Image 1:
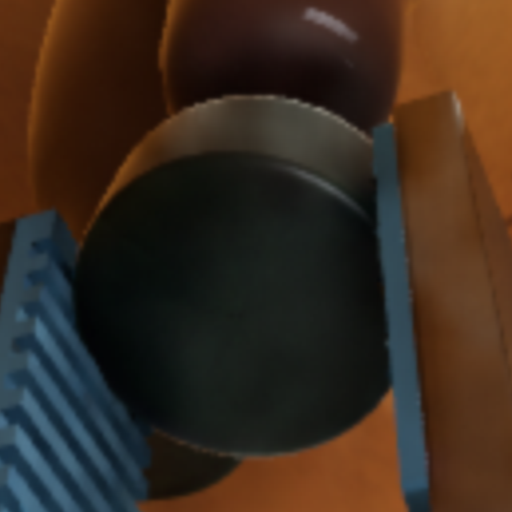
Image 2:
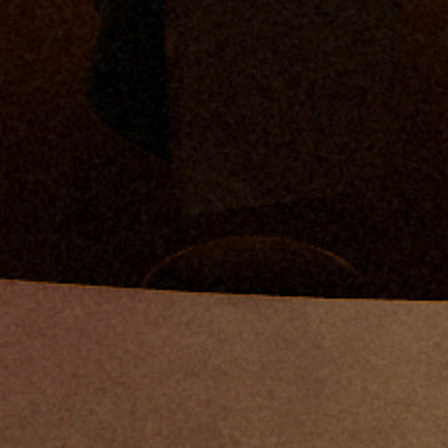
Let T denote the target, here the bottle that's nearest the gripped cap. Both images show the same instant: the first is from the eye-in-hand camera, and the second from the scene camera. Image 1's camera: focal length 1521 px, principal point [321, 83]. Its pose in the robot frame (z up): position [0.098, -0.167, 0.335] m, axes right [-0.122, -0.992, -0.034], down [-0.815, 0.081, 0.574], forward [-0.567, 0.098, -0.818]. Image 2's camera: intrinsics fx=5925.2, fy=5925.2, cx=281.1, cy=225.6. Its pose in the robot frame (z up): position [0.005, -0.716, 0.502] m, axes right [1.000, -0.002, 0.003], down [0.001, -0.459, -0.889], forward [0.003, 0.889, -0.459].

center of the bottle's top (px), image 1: [277, 109]
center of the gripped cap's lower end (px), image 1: [262, 240]
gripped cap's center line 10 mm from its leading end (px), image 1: [247, 289]
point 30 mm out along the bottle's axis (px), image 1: [259, 301]
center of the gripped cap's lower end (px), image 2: [224, 123]
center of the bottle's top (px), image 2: [253, 273]
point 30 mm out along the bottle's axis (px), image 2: [253, 23]
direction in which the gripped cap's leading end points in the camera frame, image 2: [-0.25, 0.88, 0.40]
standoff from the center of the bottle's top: 18 mm
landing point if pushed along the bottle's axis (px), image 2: [225, 269]
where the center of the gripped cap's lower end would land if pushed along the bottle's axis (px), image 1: [273, 132]

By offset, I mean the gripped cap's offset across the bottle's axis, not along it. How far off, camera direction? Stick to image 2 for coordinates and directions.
1 mm too far from the camera.

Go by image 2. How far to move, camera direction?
1 mm toward the camera.

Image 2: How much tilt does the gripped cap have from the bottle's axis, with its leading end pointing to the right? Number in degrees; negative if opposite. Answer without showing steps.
-14

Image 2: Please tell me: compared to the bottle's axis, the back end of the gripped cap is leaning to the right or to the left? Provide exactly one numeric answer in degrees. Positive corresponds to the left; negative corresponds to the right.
-14

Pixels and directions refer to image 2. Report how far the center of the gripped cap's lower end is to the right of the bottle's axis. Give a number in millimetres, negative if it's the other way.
-3

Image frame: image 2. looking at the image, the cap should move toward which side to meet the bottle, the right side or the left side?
the right side

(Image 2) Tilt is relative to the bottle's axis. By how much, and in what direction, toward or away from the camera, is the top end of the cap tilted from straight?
3° away from the camera
